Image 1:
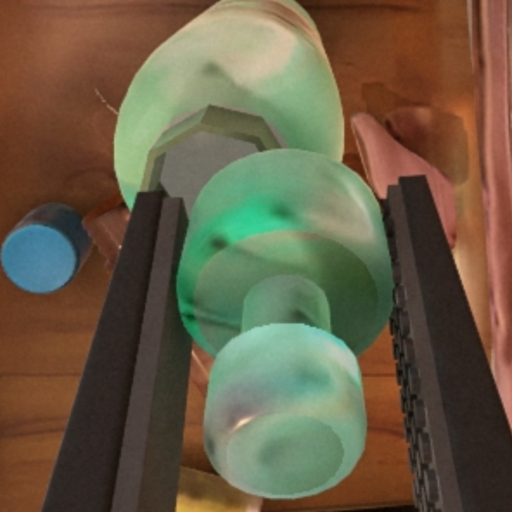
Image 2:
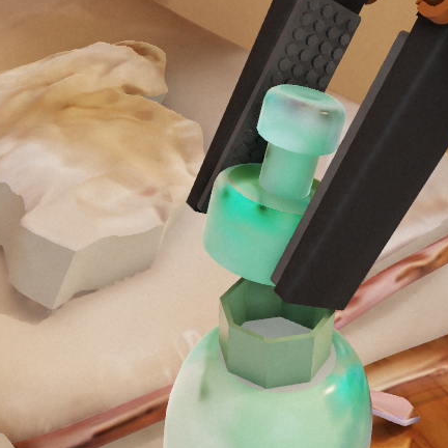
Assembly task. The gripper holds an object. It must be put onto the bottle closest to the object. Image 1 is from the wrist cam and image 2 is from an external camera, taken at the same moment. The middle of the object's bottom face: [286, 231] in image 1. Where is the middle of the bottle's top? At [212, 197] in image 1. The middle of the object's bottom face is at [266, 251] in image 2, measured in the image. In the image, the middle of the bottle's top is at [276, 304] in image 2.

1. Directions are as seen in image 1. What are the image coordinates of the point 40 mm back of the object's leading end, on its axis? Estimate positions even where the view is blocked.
[285, 438]
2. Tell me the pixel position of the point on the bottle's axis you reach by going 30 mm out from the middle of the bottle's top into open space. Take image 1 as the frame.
[185, 277]
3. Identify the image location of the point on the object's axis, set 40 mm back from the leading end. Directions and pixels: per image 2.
[306, 104]
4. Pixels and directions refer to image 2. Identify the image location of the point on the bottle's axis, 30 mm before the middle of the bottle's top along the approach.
[283, 198]
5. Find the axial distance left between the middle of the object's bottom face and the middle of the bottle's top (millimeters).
5.9 mm
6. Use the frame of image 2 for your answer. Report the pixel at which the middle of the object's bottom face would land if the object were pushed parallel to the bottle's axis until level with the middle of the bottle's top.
[265, 270]
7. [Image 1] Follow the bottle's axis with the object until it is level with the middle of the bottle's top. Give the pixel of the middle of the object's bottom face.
[286, 218]
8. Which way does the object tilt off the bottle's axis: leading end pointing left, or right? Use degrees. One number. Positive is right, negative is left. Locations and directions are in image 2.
-11
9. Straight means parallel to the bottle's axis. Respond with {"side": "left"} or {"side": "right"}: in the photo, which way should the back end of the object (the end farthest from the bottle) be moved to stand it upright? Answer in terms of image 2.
{"side": "left"}
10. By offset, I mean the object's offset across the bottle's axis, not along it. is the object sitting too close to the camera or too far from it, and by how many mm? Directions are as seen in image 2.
too far from the camera, 13.6 mm
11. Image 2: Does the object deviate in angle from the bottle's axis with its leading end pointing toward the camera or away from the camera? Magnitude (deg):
toward, 7 degrees
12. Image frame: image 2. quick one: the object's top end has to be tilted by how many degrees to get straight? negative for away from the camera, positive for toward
+7°
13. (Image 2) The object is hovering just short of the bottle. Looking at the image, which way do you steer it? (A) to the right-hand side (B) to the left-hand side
A
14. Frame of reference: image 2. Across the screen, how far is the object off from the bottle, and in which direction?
3.4 mm to the left
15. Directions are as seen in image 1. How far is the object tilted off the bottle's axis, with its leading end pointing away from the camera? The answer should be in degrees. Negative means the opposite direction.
-13
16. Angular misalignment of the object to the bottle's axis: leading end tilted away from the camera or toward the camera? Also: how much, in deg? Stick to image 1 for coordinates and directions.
toward, 13 degrees
